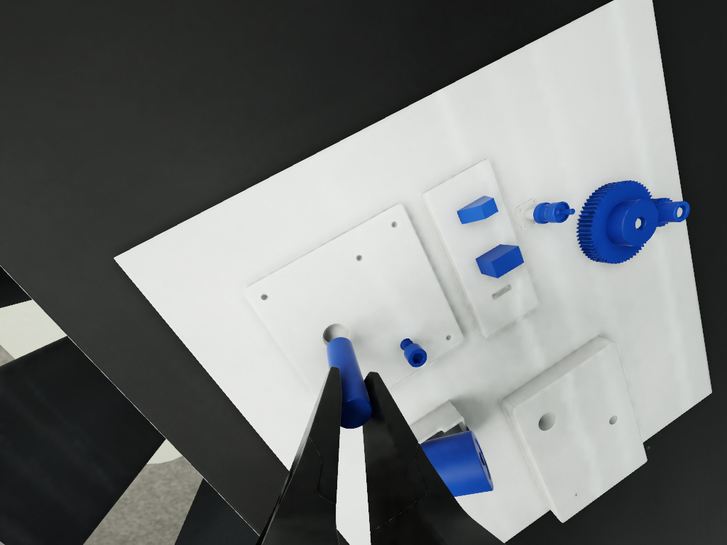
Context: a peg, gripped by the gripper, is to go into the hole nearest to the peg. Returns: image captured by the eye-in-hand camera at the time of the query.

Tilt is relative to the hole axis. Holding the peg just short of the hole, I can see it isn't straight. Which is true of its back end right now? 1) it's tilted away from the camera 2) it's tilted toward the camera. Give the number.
1
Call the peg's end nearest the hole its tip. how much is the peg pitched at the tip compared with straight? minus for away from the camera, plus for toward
+6°
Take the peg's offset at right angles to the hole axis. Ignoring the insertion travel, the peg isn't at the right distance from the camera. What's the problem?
It's too far from the camera.
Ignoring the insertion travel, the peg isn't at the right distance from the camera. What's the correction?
Bring it closer to the camera.
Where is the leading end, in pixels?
[339, 348]
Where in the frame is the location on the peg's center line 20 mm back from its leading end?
[344, 370]
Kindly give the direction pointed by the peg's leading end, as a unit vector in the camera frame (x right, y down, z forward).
[-0.21, -0.28, 0.94]
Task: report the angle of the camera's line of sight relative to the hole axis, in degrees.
25 degrees
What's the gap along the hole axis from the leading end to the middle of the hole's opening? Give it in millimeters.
12.3 mm
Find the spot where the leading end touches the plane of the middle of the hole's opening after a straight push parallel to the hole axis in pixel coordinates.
[337, 339]
